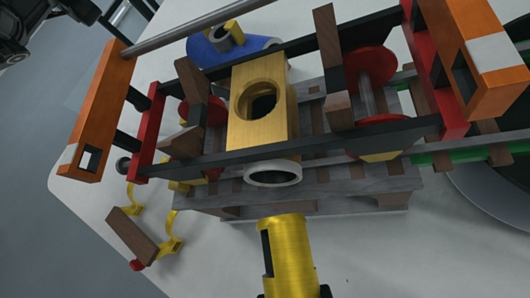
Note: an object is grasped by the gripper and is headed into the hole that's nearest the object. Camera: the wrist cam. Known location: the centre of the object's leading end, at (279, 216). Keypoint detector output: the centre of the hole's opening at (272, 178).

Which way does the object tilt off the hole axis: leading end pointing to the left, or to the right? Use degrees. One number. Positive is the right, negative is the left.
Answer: -8

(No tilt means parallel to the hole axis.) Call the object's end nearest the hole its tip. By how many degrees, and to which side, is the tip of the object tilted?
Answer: 8° to the left

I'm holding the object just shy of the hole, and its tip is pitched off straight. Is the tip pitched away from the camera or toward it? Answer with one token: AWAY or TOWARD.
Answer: TOWARD

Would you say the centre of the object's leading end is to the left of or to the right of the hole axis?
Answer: Right

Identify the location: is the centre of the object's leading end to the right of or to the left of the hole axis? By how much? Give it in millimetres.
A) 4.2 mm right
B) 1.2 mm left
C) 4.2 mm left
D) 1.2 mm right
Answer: A

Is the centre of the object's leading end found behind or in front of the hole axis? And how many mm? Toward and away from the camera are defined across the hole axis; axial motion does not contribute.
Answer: Unclear from this view: probably between 14.0 mm in front and 3.0 mm in front. I'd look again from closer, or from another side.

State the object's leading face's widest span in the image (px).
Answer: 47 px

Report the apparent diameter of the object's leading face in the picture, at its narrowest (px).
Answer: 3 px

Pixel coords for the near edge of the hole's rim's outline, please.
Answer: (272, 170)

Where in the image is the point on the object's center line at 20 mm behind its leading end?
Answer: (285, 250)

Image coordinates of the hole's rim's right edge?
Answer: (298, 178)

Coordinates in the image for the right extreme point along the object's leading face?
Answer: (303, 212)

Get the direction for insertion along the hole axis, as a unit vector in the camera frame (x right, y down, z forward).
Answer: [-0.01, -0.91, 0.40]

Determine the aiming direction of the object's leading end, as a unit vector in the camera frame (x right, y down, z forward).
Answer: [-0.15, -0.93, 0.34]

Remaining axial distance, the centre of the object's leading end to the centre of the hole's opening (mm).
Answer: 26.6 mm

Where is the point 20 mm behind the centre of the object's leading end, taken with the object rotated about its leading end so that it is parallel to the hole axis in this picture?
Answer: (281, 250)

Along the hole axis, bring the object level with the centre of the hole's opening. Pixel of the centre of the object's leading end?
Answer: (278, 176)

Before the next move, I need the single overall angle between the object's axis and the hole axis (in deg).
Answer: 9 degrees
